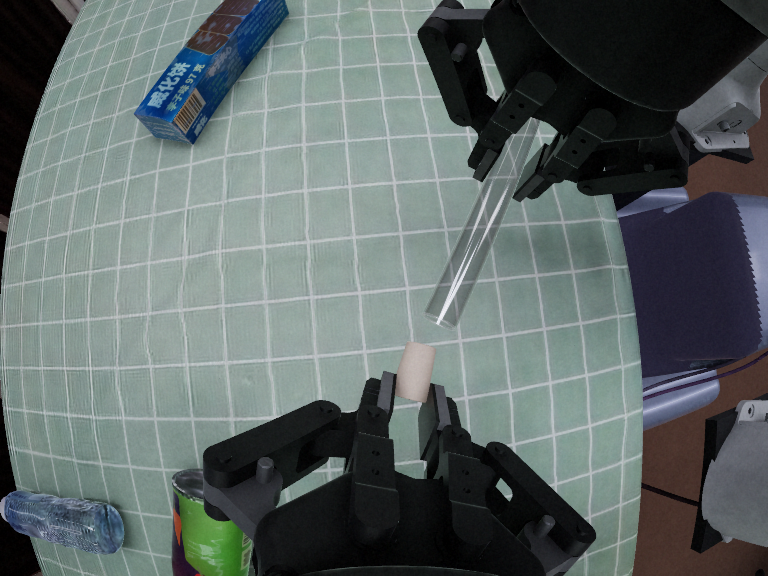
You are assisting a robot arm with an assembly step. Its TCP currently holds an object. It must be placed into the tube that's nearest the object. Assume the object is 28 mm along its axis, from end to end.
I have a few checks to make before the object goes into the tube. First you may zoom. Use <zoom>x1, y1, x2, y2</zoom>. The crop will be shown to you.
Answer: <zoom>340, 290, 480, 430</zoom>
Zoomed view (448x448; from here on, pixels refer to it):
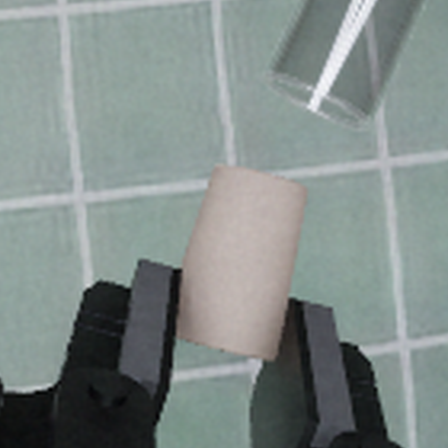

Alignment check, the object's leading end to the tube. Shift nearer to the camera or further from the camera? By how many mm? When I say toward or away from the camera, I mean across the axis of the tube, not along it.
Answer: Can't tell exactly from this view: somewhere between 1.0 mm nearer and 13.0 mm further. I'd look again from closer, or from another side.

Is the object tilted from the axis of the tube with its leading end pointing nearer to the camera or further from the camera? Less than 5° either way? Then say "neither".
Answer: neither

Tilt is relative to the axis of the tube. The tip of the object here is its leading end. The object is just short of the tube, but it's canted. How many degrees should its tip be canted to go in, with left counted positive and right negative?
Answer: -11°

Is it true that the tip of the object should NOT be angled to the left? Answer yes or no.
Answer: yes
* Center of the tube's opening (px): (314, 105)
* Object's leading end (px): (261, 176)
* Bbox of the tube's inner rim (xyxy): [266, 81, 363, 128]
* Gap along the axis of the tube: 14.2 mm
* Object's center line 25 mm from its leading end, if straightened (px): (191, 318)
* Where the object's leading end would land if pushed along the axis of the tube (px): (300, 95)
